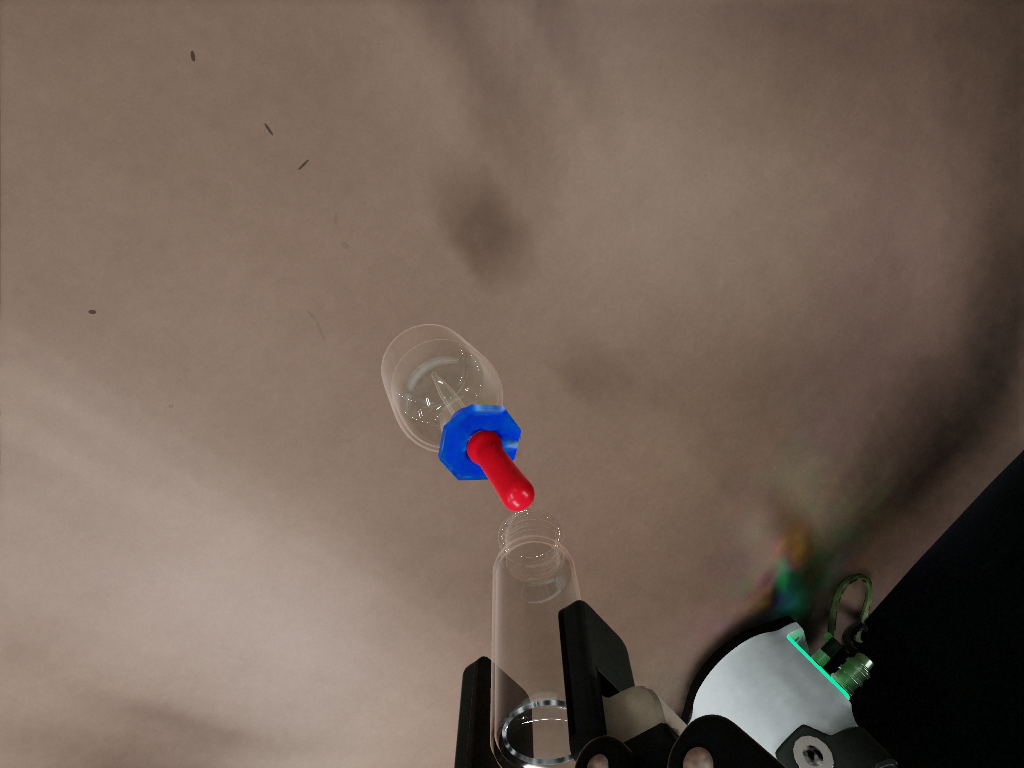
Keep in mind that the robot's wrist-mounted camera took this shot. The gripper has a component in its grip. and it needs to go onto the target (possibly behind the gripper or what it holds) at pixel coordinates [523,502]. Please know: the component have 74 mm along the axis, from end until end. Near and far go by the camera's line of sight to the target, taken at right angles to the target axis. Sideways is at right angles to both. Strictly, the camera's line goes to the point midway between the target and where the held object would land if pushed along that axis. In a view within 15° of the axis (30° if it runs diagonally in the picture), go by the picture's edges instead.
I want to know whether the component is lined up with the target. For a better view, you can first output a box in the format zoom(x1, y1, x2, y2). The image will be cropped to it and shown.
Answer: zoom(480, 470, 610, 600)
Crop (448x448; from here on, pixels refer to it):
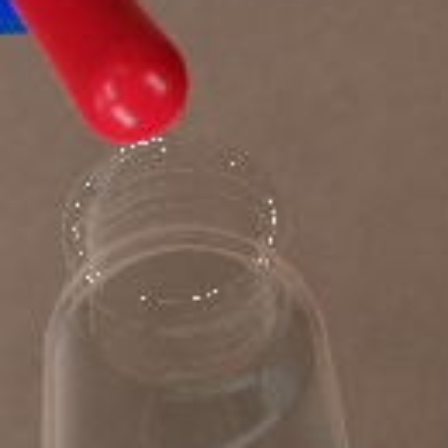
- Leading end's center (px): (173, 222)
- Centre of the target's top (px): (150, 112)
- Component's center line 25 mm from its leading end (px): (189, 399)
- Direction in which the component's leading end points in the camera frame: [-0.02, -0.37, 0.93]
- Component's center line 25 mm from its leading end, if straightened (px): (286, 392)
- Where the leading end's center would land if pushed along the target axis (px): (145, 179)
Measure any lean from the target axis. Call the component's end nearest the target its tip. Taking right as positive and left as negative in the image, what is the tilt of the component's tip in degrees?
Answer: 18°
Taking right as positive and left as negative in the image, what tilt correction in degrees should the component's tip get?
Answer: -18°
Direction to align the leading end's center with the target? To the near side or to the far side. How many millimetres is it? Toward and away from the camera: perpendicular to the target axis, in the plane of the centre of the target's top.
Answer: Near side, 7.6 mm
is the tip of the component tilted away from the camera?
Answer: yes
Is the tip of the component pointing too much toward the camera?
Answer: No
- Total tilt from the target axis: 21°
